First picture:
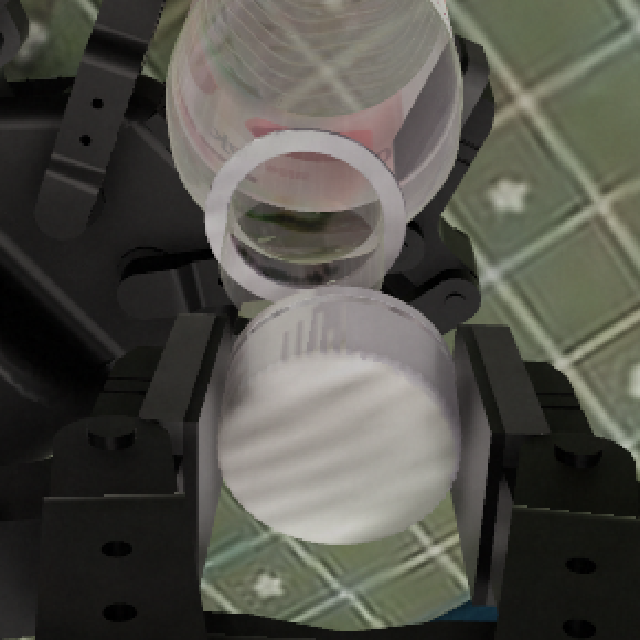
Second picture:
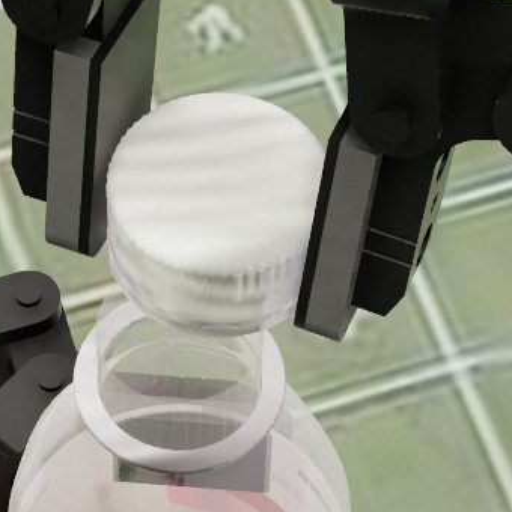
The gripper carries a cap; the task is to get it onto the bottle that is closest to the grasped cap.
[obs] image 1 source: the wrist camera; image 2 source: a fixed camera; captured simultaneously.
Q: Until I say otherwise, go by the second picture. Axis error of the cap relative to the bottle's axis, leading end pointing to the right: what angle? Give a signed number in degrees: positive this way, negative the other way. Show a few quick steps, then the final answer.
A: Leading end at (218, 245)
10 mm back along its center line: (219, 204)
If it were straight, that would be at (219, 205)
The difference has a component of 0.2 px to the right
At about 7.22 px/mm, that's 0.2 / 7.22 = 0.0 mm
Its rear end leans asin(0.0 / 10) = 0° that way
Final answer: 0

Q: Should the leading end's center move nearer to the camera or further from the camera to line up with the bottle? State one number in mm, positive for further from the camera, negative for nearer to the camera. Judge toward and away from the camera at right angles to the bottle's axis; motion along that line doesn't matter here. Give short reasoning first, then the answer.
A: The second picture: leading end at (218, 245), bottle at (179, 377)
The first picture: leading end at (340, 384), bottle at (305, 223)
Let g be the gap along the axis, d the offset away from the second picture's camera, and s the offset to the right in the second picture
s ≈ 5.4 mm
In the second picture it looks 18.8 mm out along the axis: 0.52 g + 0.86 d - 0.01 s = 18.8
In the first picture it looks 21.5 mm out along the axis: 0.48 g - 0.81 d - 0.34 s = 21.5
Solving: g = 42.4 mm, d = -3.7 mm
Final answer: 3.7
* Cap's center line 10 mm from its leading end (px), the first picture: (339, 429)
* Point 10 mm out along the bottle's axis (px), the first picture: (303, 253)
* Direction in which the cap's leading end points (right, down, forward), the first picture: [0.07, -0.49, 0.87]
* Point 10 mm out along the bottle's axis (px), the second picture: (180, 344)
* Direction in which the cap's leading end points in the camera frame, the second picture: [-0.05, 0.52, 0.85]
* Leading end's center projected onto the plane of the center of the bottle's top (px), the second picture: (213, 398)
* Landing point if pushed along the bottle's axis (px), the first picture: (343, 232)

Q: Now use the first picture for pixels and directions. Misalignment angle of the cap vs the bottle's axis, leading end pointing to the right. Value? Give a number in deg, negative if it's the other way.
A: 0

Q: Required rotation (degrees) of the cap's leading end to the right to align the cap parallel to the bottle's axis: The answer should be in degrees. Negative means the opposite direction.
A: 0
